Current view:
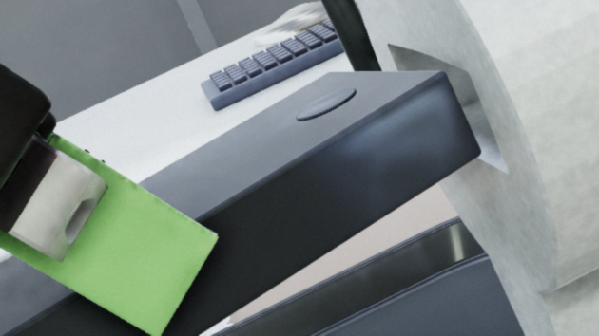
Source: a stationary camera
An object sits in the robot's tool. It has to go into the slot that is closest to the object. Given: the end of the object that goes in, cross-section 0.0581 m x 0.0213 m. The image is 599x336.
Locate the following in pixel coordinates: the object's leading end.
(401, 108)

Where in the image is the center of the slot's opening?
(441, 101)

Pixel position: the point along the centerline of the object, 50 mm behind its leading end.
(223, 217)

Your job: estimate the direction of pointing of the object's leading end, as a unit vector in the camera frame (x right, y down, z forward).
[0.81, -0.49, 0.32]

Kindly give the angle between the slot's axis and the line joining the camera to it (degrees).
77°

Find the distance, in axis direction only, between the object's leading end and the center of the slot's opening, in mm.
9.5 mm

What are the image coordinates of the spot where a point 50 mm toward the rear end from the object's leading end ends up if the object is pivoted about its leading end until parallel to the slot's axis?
(207, 201)

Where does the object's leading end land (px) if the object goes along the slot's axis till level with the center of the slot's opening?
(437, 91)

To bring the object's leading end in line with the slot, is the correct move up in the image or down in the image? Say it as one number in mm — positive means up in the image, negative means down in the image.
-2.6

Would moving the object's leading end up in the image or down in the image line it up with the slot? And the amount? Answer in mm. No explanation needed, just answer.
Down, 2.6 mm

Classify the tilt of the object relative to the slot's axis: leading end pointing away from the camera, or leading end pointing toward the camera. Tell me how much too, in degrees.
Away, 12°

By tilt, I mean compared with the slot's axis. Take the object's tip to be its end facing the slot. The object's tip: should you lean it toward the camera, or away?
toward

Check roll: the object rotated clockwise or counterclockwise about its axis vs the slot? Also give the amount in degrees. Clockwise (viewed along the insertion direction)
Counterclockwise, 1°

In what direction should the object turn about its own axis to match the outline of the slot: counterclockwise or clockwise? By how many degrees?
Clockwise, 1°
